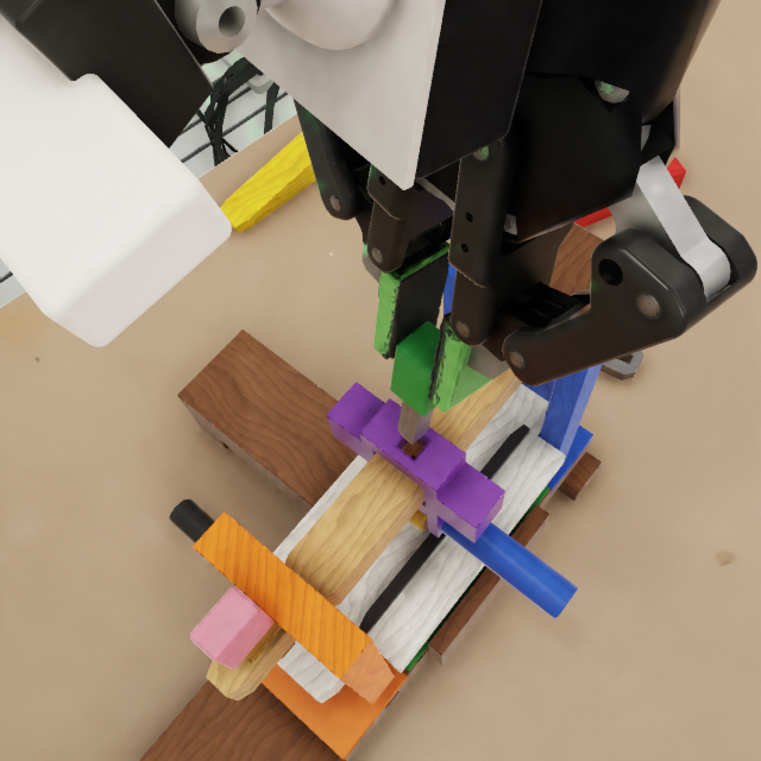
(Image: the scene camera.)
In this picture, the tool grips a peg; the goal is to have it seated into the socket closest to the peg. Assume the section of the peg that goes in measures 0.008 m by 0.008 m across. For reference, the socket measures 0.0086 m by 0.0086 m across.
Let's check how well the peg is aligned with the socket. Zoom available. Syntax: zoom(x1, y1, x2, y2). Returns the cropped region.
zoom(370, 370, 490, 490)
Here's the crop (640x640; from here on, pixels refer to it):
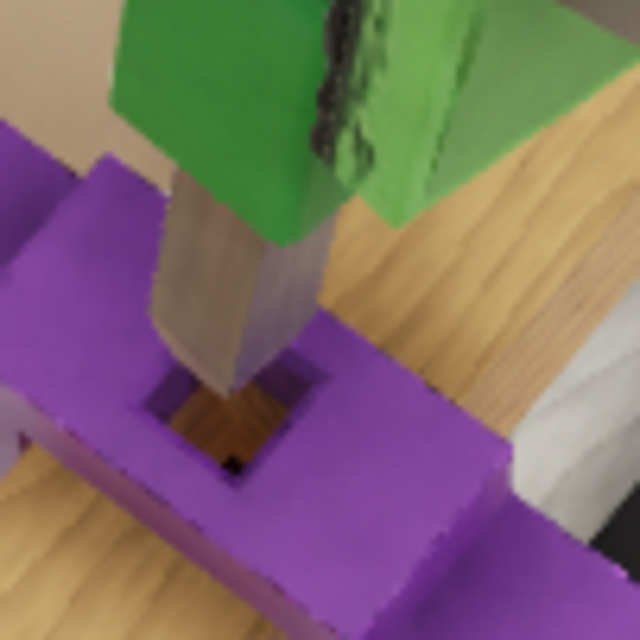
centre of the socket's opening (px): (225, 391)
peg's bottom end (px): (222, 355)
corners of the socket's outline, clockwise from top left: (215, 302), (321, 380), (236, 481), (129, 401)
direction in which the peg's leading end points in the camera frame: [-0.08, 0.59, 0.81]
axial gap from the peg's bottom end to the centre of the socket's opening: 8 mm
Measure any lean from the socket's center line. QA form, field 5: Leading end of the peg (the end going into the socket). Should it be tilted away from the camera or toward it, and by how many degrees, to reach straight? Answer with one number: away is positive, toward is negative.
10°
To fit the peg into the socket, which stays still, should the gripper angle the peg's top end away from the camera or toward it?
Angle the top end 10 degrees toward the camera.
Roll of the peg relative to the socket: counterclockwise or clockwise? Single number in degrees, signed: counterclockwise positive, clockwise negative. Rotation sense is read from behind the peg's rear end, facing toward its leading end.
-4
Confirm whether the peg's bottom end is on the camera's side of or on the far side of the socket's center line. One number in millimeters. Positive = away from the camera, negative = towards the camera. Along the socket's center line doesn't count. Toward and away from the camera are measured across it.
-1
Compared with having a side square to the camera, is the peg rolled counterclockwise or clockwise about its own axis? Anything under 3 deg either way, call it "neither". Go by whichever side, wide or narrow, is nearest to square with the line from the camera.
clockwise
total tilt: 14 deg
